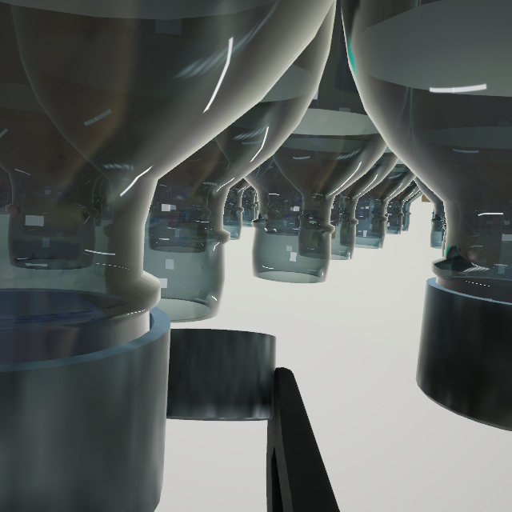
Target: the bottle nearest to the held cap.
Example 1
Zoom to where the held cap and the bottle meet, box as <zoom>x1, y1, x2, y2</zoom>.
<zoom>80, 202, 390, 512</zoom>
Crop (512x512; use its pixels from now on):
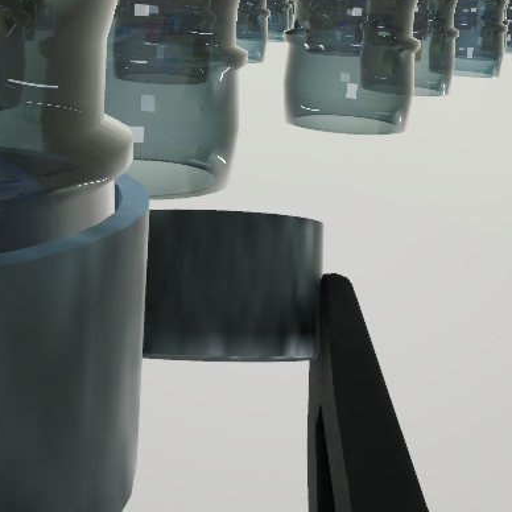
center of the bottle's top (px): [139, 176]
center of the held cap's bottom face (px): [218, 221]
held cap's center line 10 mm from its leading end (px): [214, 298]
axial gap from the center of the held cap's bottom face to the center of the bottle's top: 5.5 mm
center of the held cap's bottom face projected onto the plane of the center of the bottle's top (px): [221, 180]
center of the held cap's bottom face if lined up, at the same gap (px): [137, 216]

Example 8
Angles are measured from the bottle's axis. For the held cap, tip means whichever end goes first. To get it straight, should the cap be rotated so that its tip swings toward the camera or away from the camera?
Toward the camera

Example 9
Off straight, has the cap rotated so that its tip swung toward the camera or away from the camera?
Away from the camera

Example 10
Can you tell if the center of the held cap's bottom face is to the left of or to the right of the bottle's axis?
right
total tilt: 21 degrees
